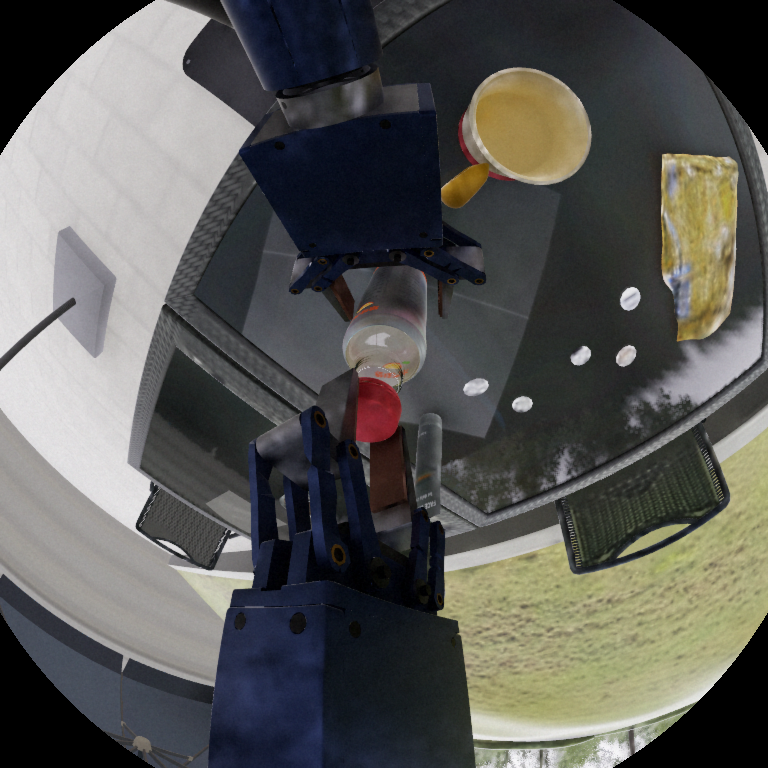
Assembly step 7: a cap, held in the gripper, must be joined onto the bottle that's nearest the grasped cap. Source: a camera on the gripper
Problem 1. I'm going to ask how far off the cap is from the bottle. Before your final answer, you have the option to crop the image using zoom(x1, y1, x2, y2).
zoom(320, 350, 420, 450)
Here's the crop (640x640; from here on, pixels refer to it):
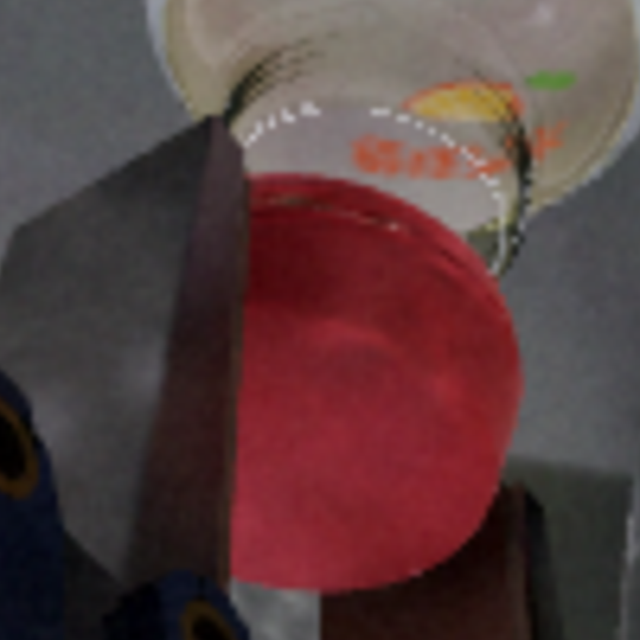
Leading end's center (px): (314, 321)
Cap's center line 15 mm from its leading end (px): (286, 440)
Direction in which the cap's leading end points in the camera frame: [0.12, -0.65, 0.75]
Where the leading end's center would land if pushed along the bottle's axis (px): (333, 240)
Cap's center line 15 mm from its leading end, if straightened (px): (286, 438)
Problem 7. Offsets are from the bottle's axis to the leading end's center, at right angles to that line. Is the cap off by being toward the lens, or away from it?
Away from the lens, 2.7 mm.
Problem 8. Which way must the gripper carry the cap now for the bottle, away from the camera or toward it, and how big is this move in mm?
Toward the camera, 2.7 mm.
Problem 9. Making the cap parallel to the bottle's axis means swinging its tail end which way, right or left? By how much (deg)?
0°
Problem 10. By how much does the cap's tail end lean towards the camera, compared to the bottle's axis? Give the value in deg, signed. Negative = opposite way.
-1
